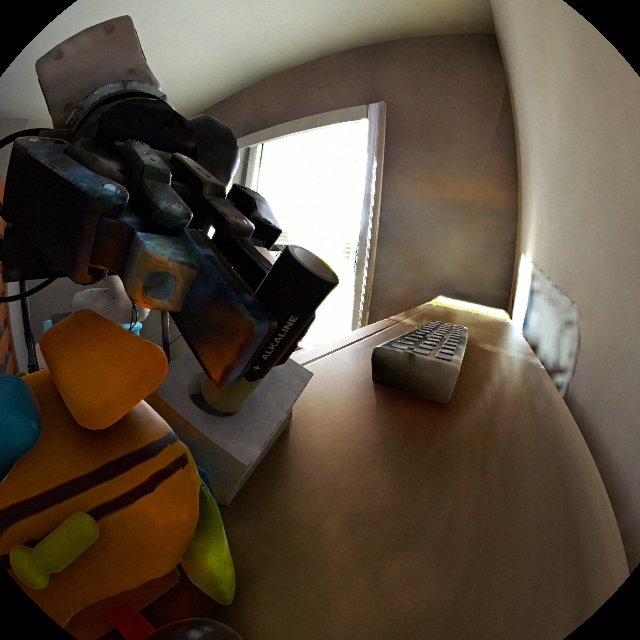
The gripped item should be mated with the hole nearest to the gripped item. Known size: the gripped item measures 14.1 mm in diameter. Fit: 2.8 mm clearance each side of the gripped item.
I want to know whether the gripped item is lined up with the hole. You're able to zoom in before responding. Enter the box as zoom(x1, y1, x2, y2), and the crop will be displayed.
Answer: zoom(90, 230, 370, 510)
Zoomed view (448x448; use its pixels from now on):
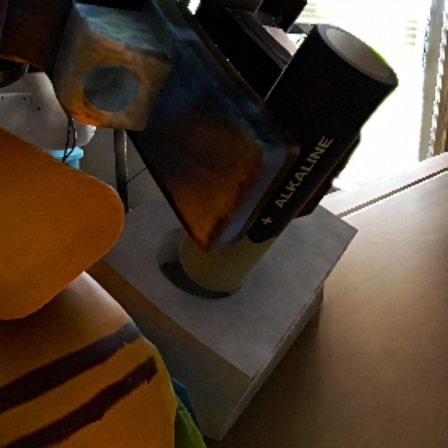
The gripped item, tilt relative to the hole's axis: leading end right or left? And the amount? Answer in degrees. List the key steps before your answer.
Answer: Leading end at (210, 264)
50 mm back along its center line: (357, 54)
If it were straight, that would be at (322, 23)
The difference has a component of 42.5 px right
At about 7.14 px/mm, that's 42.5 / 7.14 = 6.0 mm
Its rear end leans asin(6.0 / 50) = 7° that way, so its leading end points left
Answer: 7° left
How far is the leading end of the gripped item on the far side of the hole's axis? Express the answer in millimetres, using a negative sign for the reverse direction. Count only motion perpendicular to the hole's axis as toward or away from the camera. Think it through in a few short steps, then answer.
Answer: Leading end at (210, 264), hole at (201, 260)
Gap along the axis ≈ 2.8 mm
Pushed straight in, it lands at (206, 273)
Its miss has a component of 9.9 px closer to the camera
Scale that way ≈ 3.42 px/mm
Offset = 9.9 / 3.42 = 2.9 mm
Answer: -2.9
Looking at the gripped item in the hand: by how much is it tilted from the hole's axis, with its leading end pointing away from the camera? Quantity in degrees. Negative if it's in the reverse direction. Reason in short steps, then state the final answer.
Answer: If it were straight, the gripped item would be seen about 47° from end-on
It's seen about 41° from end-on
Its rear end leans 47 - 41 = 6° closer to the camera, so its leading end points farther from the camera
Answer: +6
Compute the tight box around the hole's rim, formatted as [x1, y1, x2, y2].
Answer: [155, 227, 247, 299]
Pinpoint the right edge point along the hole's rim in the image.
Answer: (246, 279)
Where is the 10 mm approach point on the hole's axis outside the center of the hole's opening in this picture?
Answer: (216, 225)
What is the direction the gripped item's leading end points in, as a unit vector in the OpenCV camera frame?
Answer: [-0.58, 0.70, 0.42]
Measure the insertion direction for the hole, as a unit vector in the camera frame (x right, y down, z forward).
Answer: [-0.47, 0.81, 0.35]
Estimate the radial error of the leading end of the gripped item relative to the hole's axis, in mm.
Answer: 3.4
